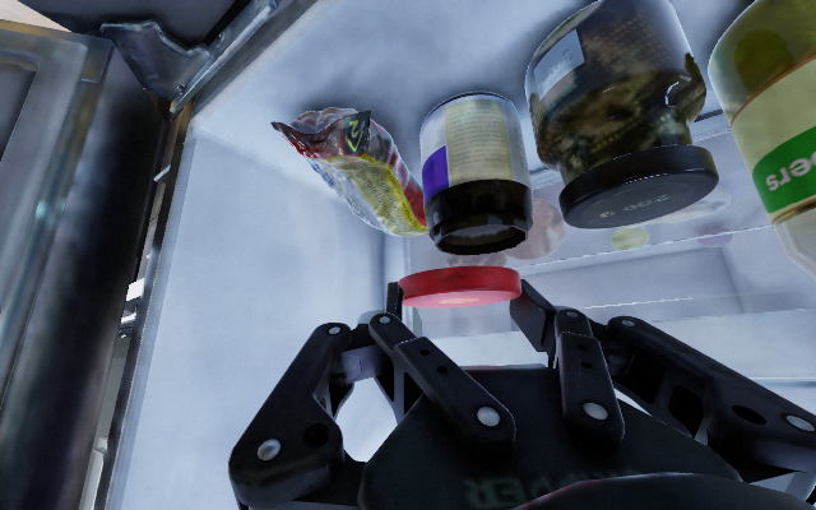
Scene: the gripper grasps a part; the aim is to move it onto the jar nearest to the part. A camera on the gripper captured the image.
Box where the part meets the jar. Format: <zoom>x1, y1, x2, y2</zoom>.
<zoom>240, 100, 540, 400</zoom>
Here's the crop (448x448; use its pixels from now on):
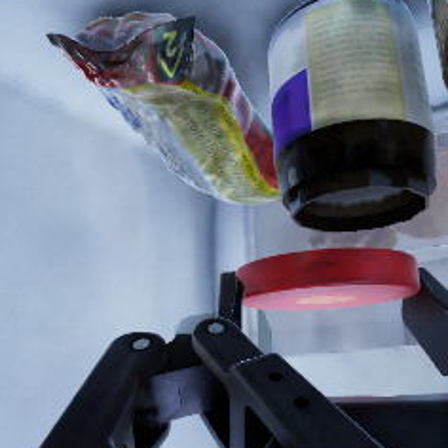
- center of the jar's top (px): (358, 212)
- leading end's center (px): (322, 269)
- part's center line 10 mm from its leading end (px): (325, 297)
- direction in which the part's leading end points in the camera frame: [-0.04, -0.96, 0.28]
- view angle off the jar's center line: 71.5 deg
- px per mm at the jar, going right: 2.4
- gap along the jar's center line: 28 mm
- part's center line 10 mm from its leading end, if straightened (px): (325, 297)
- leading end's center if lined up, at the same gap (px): (366, 278)
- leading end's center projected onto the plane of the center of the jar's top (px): (316, 196)
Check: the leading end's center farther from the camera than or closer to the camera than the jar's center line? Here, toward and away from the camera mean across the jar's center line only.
closer
